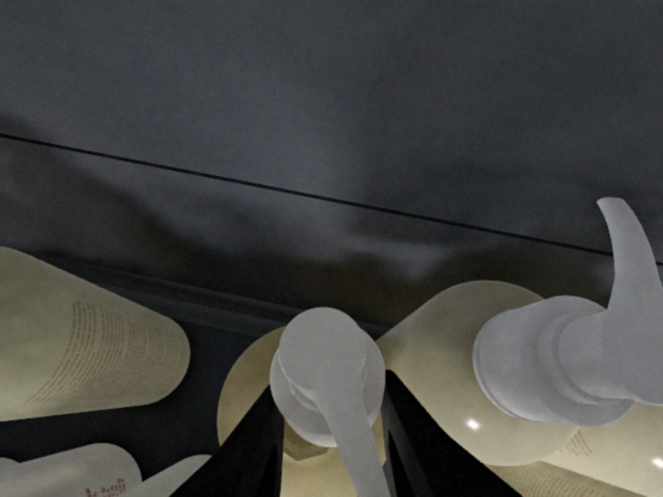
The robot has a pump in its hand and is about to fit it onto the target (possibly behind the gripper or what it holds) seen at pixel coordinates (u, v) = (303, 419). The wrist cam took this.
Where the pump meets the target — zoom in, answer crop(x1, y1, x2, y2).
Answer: crop(220, 277, 440, 497)
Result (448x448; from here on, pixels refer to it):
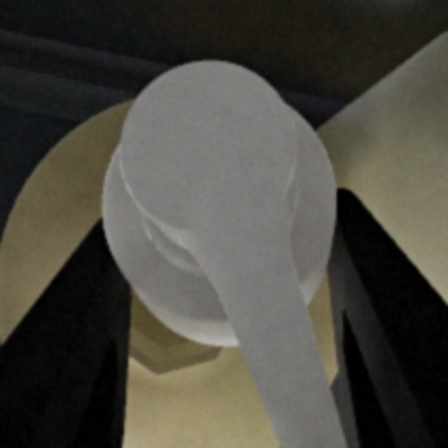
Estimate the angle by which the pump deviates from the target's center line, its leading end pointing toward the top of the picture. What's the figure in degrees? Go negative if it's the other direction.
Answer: -13
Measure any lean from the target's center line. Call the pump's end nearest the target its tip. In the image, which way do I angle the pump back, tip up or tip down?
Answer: Tip up
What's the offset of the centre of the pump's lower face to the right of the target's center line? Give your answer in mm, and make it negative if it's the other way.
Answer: 8
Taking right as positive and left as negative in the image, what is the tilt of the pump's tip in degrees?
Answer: 5°
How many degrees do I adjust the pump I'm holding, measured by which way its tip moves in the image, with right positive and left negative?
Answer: -5°
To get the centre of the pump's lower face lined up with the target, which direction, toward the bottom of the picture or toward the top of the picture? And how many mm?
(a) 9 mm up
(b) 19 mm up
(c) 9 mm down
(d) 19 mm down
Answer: c
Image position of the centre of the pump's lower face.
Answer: (226, 230)
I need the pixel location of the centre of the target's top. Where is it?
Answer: (170, 289)
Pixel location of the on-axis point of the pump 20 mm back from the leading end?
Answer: (218, 193)
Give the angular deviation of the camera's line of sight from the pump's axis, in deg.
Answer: 13
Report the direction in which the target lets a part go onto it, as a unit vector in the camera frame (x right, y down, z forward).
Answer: [-0.03, 0.33, 0.94]
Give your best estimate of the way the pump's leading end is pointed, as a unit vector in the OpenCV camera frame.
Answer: [0.05, 0.53, 0.85]
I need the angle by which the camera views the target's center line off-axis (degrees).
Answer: 5
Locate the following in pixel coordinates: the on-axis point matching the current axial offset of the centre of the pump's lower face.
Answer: (166, 298)
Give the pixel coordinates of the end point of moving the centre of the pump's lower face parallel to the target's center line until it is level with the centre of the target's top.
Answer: (223, 229)
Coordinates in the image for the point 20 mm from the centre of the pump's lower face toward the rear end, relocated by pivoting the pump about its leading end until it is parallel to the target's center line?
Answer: (231, 233)
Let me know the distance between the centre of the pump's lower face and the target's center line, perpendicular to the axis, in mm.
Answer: 12
